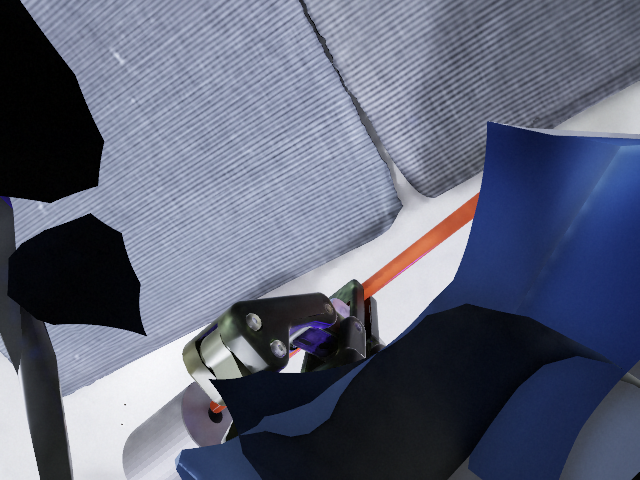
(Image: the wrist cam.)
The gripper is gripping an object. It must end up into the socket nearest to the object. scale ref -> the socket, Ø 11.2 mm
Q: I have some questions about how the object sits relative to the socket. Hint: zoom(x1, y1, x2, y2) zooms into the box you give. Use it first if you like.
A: zoom(170, 350, 270, 450)
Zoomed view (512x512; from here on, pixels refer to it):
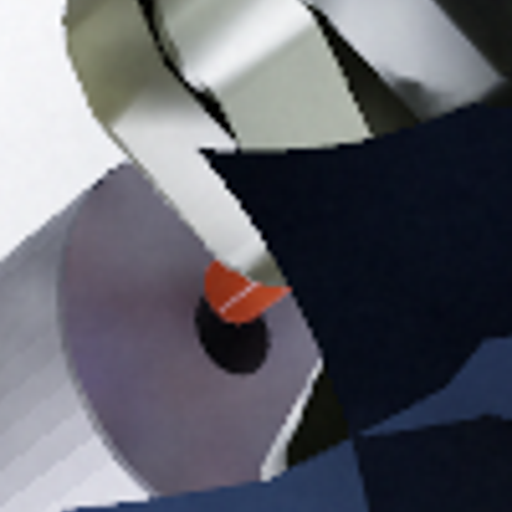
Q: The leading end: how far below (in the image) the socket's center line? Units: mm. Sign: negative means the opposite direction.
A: -3.9
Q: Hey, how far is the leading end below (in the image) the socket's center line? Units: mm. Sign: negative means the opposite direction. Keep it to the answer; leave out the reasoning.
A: -3.9
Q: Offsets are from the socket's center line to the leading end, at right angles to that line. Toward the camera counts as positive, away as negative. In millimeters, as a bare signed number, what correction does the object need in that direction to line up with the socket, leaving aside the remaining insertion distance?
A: 1.7
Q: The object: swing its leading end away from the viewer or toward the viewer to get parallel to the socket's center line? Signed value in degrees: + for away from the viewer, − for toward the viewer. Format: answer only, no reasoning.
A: 0
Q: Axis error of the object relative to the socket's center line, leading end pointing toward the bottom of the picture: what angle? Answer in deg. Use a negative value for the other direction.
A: 0
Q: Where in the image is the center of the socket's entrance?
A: (232, 330)
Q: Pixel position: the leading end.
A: (231, 290)
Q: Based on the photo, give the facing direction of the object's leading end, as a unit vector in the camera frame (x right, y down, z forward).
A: [-0.73, 0.62, 0.29]
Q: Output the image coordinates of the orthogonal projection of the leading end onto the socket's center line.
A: (240, 324)
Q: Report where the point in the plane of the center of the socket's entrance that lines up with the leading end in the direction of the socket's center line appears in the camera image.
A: (223, 296)
